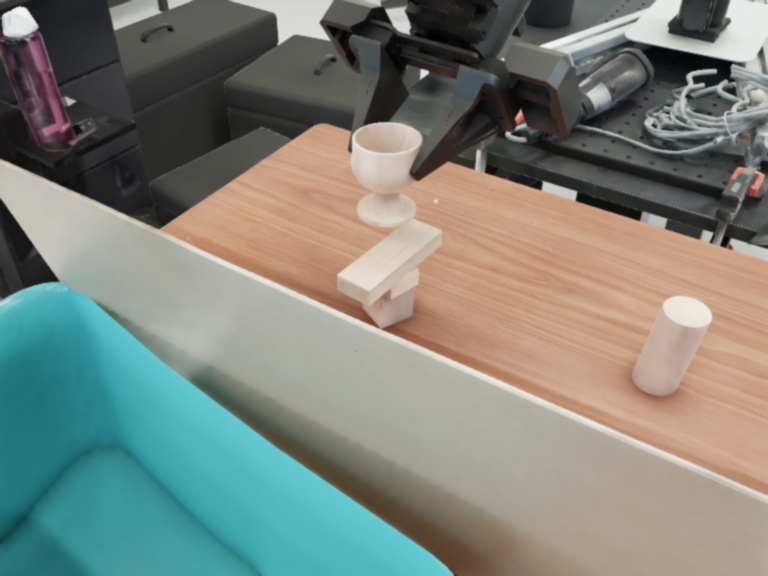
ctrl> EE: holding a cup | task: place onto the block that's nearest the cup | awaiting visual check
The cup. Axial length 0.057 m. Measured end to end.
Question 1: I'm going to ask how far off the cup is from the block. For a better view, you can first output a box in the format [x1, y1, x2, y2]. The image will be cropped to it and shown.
[240, 110, 460, 330]
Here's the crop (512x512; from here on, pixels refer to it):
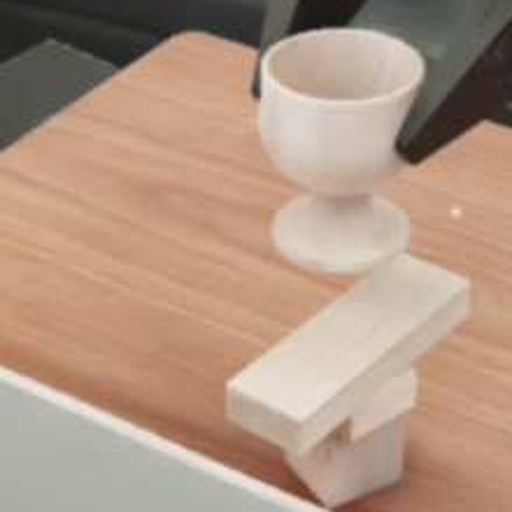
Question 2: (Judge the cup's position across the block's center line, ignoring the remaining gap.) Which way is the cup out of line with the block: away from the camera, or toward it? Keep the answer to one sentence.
It is out of line away from the camera.
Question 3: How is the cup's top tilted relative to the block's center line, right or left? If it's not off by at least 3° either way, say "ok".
ok
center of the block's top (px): (352, 329)
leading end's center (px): (341, 236)
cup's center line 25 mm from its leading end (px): (342, 164)
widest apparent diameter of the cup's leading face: 136 px
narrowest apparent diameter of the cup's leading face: 73 px
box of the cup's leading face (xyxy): [273, 200, 408, 274]
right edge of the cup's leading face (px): (409, 237)
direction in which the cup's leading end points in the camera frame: [-0.01, 0.78, 0.62]
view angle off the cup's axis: 57°
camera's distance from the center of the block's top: 53.8 cm
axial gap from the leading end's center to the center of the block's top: 0.0317 m
